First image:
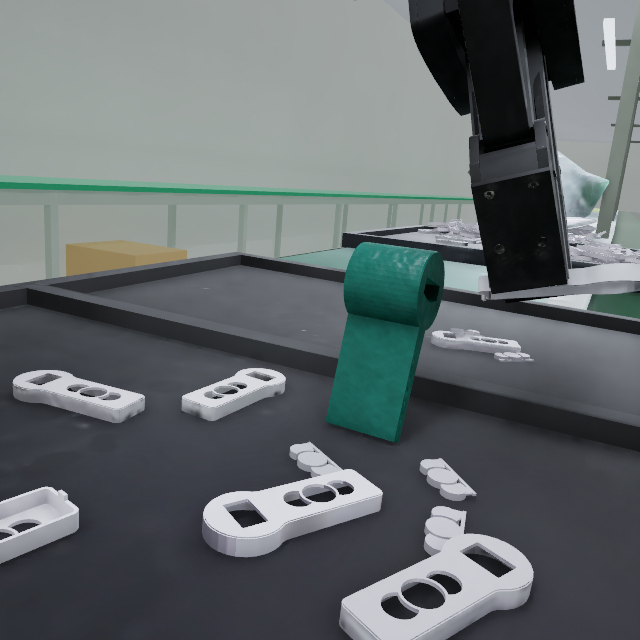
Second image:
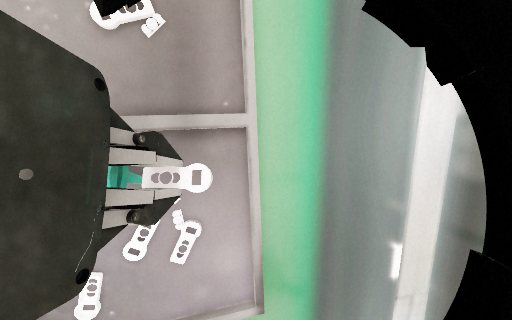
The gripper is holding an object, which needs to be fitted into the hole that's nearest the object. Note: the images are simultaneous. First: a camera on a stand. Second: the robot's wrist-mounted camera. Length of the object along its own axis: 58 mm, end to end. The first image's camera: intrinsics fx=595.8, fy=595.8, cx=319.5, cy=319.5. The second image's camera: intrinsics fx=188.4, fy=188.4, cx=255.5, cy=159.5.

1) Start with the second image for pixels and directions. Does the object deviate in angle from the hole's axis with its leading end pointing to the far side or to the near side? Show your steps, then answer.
If it were straight, the object would be seen about 72° from end-on
It's seen about 59° from end-on
Its tail end leans 72 - 59 = 13° to the near side, so its leading end points to the far side
Answer: Far side

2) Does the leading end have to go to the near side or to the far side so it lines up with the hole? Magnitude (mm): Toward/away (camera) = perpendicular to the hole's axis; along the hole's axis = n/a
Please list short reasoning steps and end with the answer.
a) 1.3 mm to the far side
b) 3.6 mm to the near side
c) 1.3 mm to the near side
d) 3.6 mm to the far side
The second image: leading end at (144, 178), hole at (120, 175)
The first image: leading end at (482, 290), hole at (431, 291)
Let g be the gap along the axis, d the offset away from the second image's camera, and s the offset downward in the second image
s ≈ 2.2 mm
In the second image it looks 17.5 mm out along the axis: 0.92 g + 0.4 d = 17.5
In the first image it looks -3.7 mm across the axis (down is positive): 1.0 d - 0.06 s = -3.7
Solving: g = 20.6 mm, d = -3.6 mm
Answer: d
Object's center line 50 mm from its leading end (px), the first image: (625, 281)
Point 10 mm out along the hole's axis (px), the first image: (455, 295)
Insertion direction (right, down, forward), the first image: [-0.87, -0.18, 0.46]
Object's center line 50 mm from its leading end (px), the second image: (202, 178)
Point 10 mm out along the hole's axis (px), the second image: (133, 175)
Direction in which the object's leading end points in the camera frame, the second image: [-1.00, 0.00, 0.02]
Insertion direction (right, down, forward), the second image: [-0.98, -0.02, -0.21]
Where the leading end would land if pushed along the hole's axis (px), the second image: (117, 178)
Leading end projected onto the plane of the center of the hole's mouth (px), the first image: (431, 282)
